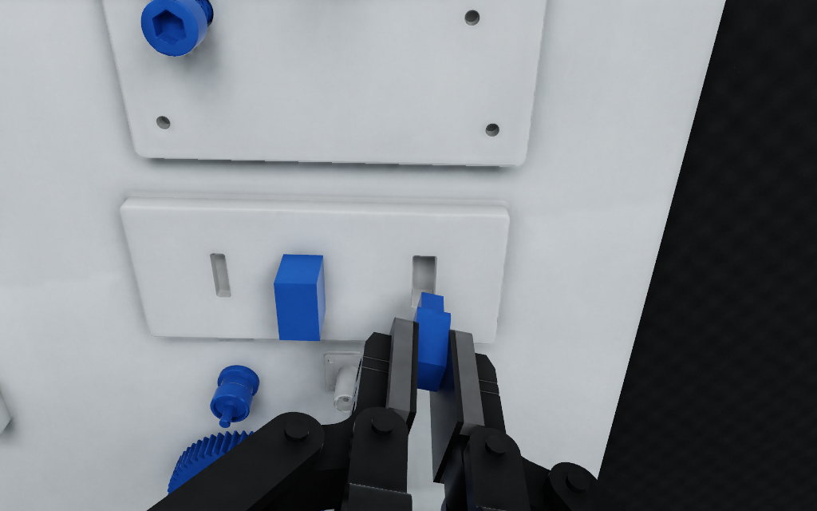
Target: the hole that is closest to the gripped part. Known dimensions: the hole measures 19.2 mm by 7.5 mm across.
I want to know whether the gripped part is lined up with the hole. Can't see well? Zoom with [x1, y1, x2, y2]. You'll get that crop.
[310, 230, 490, 410]
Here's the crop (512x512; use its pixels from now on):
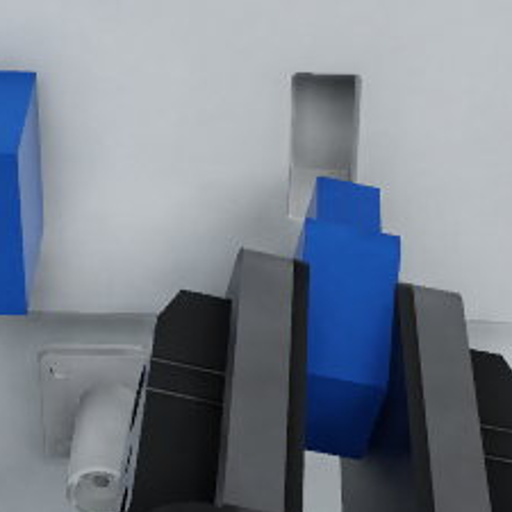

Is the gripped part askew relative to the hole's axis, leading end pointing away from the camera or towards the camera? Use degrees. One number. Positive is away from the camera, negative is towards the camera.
-1
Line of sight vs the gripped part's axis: 38°
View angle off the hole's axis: 34°
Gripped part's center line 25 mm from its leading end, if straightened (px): [331, 408]
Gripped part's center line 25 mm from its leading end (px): [328, 411]

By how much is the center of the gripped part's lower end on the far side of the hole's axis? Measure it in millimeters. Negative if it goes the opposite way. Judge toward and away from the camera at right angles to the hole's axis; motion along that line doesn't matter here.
+5

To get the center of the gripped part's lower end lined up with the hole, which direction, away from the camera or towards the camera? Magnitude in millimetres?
Towards, 5 mm
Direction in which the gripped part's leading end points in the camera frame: [0.02, -0.54, 0.84]
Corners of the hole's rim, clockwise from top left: [291, 75], [360, 75], [356, 218], [290, 217]
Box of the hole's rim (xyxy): [290, 75, 360, 218]
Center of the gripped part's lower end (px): [327, 249]

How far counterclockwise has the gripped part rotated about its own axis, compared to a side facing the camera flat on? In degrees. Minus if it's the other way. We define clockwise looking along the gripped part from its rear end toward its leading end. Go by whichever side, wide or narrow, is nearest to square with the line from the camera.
-14
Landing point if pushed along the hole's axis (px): [326, 185]
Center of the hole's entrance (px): [324, 148]

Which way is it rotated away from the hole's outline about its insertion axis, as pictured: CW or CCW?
CW

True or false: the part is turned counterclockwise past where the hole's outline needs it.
False
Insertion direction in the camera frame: [0.01, -0.53, 0.85]
